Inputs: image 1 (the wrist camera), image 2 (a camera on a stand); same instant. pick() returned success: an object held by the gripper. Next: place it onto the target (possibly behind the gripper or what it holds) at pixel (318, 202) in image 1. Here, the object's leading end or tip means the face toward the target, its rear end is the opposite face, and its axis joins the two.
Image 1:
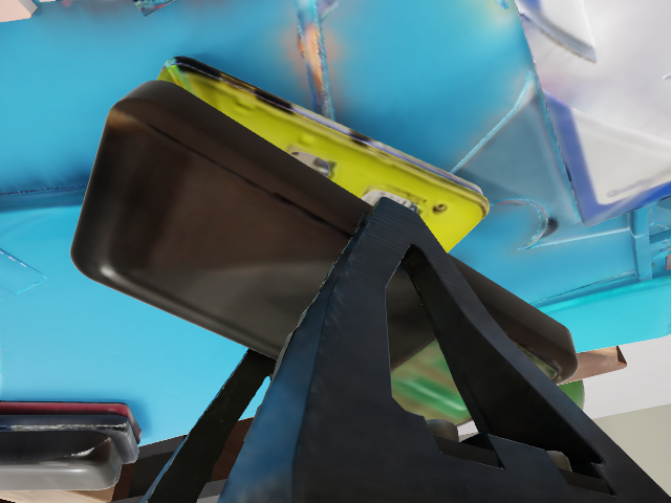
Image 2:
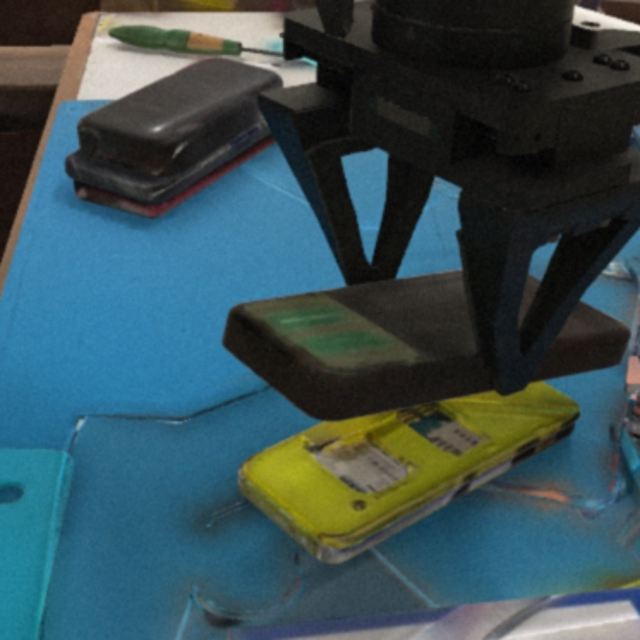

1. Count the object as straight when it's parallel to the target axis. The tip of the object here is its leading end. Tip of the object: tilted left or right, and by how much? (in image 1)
Right by 11.6°

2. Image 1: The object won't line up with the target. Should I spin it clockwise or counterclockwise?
Spin it 4.3° counterclockwise.

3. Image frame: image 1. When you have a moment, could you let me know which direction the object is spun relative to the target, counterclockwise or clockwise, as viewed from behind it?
Clockwise

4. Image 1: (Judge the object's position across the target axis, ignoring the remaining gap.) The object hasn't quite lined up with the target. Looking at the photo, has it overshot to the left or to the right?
It has overshot to the right.

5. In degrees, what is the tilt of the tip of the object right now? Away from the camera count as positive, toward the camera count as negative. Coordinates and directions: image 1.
+4.8°
